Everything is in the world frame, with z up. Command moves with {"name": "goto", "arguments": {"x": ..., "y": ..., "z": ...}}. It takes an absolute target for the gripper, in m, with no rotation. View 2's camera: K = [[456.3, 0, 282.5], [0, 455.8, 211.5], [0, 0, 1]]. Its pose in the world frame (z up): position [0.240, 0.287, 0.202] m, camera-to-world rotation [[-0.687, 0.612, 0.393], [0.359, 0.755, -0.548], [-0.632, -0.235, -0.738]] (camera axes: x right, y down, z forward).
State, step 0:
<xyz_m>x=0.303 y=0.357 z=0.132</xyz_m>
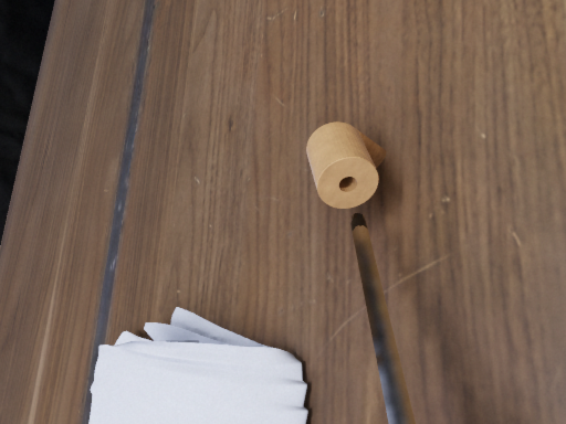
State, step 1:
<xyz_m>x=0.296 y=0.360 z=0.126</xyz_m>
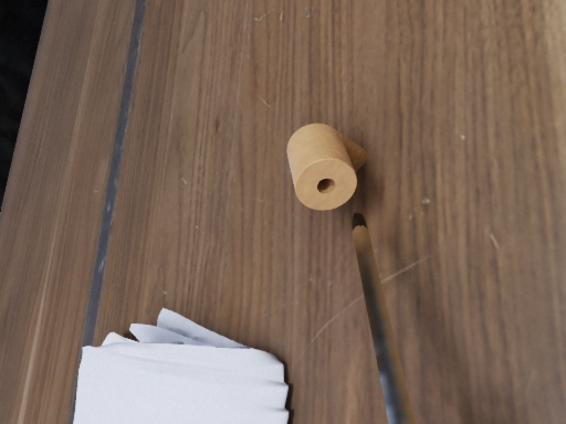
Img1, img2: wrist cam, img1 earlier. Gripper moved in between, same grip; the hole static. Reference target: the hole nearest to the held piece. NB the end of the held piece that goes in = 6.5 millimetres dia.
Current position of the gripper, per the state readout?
x=0.296 y=0.360 z=0.126
